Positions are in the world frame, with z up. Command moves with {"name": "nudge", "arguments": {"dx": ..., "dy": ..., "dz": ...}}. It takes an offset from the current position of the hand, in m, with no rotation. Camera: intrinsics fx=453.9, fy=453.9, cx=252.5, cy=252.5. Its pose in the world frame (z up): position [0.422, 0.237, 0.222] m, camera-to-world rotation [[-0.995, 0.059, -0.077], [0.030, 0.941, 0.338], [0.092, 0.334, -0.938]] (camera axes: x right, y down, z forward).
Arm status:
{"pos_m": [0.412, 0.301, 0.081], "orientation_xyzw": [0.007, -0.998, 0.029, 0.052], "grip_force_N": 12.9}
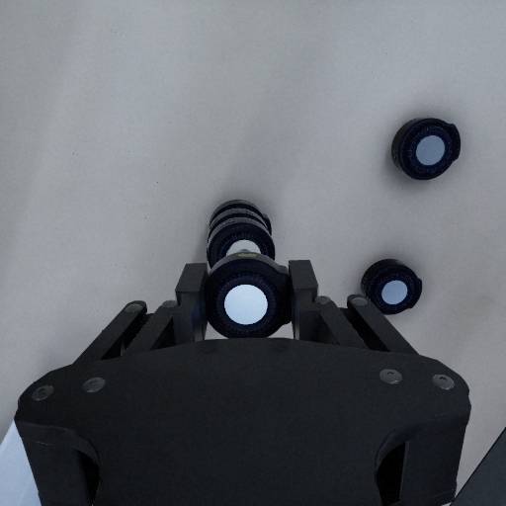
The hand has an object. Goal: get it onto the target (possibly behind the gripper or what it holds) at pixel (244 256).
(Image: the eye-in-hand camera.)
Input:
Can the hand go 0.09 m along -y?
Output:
{"name": "nudge", "arguments": {"dx": 0.000, "dy": -0.090, "dz": 0.000}}
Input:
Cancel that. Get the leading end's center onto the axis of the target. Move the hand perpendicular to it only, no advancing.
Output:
{"name": "nudge", "arguments": {"dx": -0.001, "dy": 0.000, "dz": 0.000}}
